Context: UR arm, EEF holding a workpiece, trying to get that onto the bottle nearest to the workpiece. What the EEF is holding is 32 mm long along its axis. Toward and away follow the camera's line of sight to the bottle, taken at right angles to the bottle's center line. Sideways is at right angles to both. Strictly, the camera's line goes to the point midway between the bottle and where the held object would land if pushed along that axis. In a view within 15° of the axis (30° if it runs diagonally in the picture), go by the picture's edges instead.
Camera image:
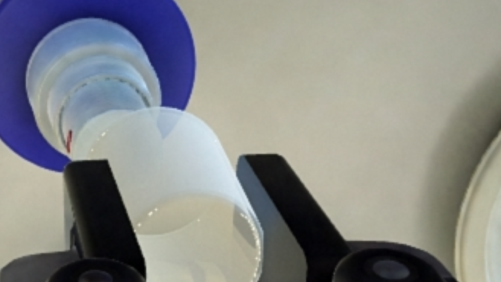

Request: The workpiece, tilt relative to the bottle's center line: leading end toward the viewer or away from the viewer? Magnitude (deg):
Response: toward, 1°
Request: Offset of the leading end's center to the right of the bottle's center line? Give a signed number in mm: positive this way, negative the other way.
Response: +4
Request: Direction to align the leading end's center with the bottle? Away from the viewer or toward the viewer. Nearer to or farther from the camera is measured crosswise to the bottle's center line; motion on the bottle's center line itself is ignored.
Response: away
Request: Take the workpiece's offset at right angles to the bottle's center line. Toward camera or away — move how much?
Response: 1 mm away from the camera.
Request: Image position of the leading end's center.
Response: (153, 174)
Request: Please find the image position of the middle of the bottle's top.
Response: (118, 153)
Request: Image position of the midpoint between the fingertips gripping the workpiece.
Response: (169, 210)
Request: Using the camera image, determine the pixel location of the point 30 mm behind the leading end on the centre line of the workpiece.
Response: (190, 255)
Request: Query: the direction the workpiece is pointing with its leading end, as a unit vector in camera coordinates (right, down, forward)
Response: [-0.02, -0.39, 0.92]
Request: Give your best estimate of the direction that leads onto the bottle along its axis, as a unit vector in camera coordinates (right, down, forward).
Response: [-0.01, -0.37, 0.93]
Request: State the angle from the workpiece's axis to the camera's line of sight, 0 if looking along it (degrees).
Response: 25°
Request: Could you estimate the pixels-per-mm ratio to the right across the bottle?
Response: 5.4
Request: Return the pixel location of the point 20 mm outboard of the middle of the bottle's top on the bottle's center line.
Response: (134, 197)
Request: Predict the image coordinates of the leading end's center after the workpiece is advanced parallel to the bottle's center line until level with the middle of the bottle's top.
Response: (139, 141)
